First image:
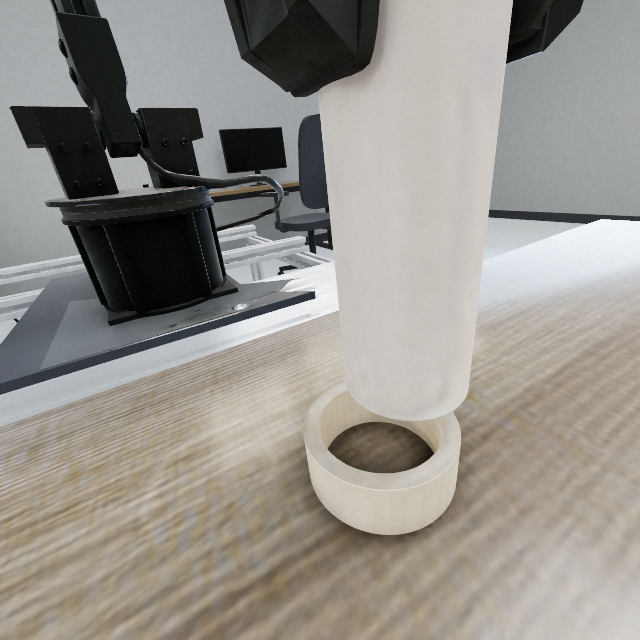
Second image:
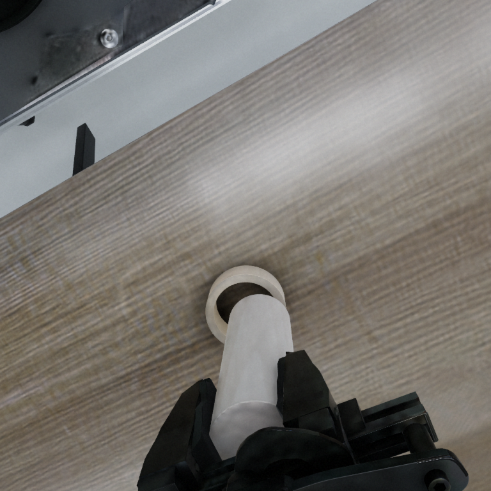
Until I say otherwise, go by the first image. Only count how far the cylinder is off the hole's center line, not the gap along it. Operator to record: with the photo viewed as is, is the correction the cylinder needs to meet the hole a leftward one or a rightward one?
Leftward

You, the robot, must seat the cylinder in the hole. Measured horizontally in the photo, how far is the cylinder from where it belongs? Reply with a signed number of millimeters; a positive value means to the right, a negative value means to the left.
+6.6 mm

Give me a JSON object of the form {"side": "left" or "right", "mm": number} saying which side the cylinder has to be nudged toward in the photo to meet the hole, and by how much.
{"side": "left", "mm": 6.6}

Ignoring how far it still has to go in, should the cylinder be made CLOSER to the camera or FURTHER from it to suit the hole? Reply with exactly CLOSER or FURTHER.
CLOSER

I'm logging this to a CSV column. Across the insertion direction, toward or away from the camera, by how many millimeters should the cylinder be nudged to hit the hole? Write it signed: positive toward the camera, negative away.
1.8

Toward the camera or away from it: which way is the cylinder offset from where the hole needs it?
Away
